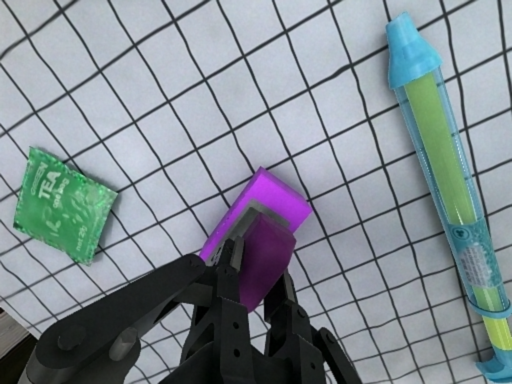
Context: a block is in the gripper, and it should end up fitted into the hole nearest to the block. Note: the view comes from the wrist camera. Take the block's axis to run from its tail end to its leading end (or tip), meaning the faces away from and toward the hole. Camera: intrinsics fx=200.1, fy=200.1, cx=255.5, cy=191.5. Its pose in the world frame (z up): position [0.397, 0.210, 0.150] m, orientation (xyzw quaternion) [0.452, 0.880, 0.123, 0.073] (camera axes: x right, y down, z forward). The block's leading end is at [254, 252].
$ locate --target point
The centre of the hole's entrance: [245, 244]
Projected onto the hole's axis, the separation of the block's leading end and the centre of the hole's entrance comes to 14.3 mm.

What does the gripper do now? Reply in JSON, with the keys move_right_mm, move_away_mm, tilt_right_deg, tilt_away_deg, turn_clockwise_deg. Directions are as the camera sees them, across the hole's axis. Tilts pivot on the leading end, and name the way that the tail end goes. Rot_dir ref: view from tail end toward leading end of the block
{"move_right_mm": -8.0, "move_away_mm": 2.4, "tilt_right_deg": -4, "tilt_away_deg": 6, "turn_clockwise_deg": 1}

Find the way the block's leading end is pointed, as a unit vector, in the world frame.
[0.13, 0.00, -0.99]

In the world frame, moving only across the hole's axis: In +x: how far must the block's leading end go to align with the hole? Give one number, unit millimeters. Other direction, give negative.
+6.1

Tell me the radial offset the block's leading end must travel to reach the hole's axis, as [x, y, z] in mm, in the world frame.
[6.1, -5.7, 0.0]

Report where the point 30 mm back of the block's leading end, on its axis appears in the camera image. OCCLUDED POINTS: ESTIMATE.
[256, 274]

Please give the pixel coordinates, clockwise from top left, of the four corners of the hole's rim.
[251, 205], [282, 227], [239, 278], [209, 260]

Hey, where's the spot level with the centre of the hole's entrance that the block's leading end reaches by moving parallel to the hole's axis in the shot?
[254, 242]

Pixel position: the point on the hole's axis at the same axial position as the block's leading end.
[243, 253]

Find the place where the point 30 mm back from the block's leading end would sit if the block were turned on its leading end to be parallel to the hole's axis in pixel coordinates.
[252, 278]

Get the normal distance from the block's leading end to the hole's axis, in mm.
8.3 mm
